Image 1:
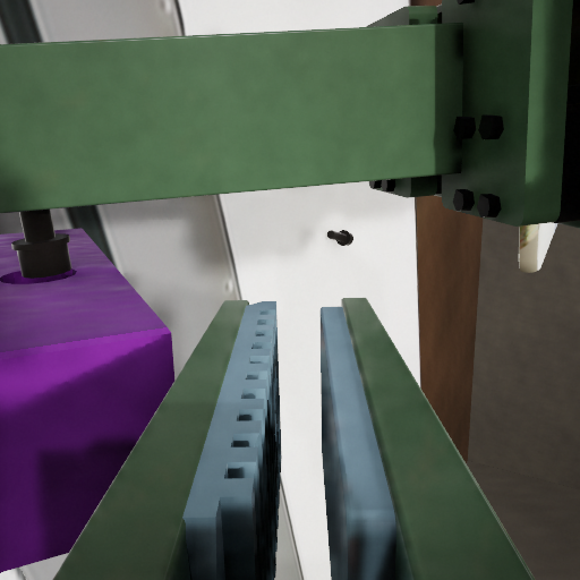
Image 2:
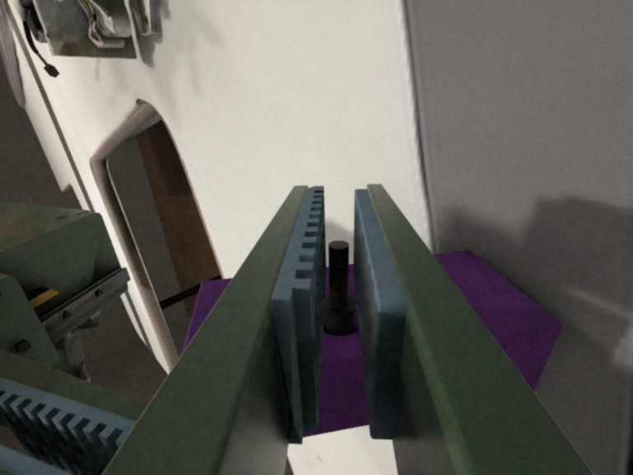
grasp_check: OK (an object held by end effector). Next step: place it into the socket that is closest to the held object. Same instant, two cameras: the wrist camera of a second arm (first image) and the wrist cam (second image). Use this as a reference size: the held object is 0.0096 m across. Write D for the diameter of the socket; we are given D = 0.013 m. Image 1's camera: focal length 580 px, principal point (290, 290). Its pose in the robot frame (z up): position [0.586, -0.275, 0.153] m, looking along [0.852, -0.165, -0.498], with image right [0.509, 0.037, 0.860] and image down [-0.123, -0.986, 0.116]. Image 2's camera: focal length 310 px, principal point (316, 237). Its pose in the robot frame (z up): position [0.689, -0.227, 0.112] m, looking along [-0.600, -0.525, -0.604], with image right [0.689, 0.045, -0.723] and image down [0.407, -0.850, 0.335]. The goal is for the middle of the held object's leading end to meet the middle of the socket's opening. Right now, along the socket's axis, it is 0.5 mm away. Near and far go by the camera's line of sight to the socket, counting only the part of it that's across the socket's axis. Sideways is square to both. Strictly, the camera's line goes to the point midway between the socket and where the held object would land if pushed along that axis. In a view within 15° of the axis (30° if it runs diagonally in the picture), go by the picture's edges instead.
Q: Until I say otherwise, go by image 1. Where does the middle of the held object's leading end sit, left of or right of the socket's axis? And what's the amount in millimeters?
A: Right, 1.5 mm
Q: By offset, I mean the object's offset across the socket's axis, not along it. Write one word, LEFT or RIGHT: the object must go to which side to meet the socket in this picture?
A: LEFT
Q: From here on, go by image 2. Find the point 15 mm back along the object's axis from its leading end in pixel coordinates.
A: (338, 273)
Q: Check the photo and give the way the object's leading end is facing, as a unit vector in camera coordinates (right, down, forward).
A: [0.03, 0.92, 0.39]
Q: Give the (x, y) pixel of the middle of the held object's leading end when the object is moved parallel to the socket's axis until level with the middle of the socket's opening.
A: (339, 323)
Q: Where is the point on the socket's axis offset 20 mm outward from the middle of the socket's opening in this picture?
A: (339, 256)
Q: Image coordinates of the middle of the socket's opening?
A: (339, 319)
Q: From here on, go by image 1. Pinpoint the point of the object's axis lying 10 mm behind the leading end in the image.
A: (36, 216)
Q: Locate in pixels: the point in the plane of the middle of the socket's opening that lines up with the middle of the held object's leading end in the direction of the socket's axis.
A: (47, 274)
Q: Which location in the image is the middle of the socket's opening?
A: (38, 275)
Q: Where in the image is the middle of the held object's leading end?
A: (47, 272)
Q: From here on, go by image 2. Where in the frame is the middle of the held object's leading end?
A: (339, 321)
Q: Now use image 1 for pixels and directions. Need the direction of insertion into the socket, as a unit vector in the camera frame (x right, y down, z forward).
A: [0.02, 0.97, 0.25]
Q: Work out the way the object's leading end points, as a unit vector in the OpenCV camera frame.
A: [0.09, 0.96, 0.28]
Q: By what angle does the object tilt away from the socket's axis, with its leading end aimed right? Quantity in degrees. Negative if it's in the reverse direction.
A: 4
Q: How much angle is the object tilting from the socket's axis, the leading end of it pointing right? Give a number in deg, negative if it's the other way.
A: 4
